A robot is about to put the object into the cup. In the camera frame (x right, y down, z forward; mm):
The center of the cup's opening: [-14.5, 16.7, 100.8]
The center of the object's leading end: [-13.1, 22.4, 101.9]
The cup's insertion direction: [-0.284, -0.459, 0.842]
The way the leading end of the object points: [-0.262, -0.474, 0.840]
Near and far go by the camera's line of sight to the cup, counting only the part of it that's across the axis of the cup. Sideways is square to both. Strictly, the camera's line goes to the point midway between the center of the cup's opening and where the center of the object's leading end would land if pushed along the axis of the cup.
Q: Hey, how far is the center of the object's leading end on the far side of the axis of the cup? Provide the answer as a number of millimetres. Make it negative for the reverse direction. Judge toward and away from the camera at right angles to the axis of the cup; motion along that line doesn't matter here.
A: 5.7
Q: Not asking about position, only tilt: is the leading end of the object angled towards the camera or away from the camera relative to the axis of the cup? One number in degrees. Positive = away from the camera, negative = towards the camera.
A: -1
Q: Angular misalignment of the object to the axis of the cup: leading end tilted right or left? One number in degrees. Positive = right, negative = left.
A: 1
